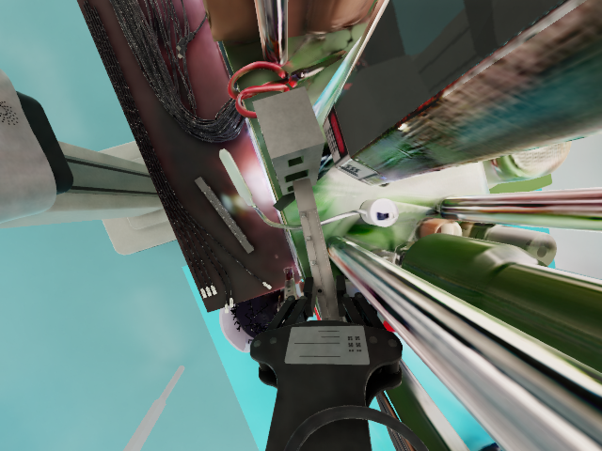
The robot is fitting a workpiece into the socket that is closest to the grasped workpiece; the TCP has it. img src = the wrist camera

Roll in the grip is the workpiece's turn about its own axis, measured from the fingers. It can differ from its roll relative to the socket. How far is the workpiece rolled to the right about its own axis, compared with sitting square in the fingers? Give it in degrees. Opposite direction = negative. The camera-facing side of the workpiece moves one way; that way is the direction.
11
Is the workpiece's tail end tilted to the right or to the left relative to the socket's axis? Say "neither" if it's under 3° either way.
left
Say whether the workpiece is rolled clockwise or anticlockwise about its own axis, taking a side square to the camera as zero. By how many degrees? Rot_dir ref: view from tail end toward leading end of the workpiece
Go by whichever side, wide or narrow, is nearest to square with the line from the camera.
clockwise, 5°
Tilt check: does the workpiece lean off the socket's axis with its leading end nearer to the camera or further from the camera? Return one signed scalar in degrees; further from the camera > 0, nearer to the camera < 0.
5
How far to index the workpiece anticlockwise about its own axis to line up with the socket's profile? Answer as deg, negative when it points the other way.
1
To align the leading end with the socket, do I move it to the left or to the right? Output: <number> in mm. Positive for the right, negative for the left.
-2.5
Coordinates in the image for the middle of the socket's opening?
(296, 176)
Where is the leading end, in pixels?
(301, 181)
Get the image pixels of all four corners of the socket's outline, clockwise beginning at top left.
(285, 176), (307, 169), (307, 176), (286, 182)
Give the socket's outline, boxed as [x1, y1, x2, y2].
[285, 169, 307, 182]
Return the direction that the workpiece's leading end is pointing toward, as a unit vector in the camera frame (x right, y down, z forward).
[-0.20, -0.96, 0.21]
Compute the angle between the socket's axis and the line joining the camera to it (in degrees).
69°
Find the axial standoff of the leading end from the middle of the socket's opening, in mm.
7.1 mm
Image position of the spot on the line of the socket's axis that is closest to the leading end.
(298, 182)
